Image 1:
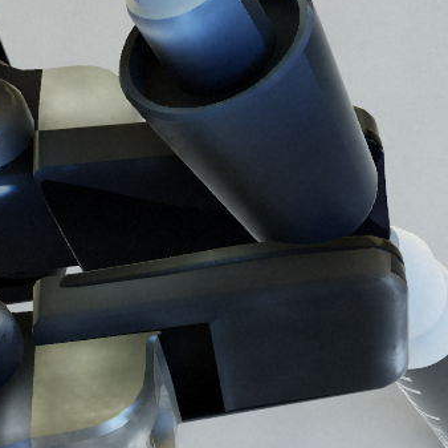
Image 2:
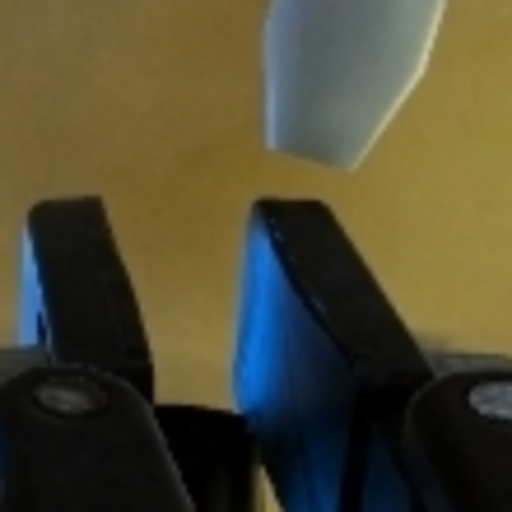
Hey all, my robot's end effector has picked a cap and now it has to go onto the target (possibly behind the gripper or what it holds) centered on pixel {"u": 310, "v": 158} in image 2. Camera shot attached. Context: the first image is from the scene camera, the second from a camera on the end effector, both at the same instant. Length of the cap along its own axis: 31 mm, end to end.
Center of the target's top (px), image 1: (370, 247)
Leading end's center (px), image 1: (313, 198)
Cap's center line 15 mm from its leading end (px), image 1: (254, 103)
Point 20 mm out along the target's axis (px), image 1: (328, 181)
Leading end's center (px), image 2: (174, 420)
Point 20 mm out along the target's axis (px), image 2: (246, 366)
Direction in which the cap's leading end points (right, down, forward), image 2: [0.02, -1.00, -0.09]
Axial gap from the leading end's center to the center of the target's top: 26.4 mm
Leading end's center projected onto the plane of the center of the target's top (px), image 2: (258, 145)
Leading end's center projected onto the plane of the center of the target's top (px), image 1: (370, 284)
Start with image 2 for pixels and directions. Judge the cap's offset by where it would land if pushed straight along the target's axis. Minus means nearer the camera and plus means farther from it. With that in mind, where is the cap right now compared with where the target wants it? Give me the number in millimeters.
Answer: -2.4 mm
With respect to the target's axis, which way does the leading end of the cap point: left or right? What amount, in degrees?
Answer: 14° left
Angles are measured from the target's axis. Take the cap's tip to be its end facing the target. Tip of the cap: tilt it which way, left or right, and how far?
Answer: 14° to the right
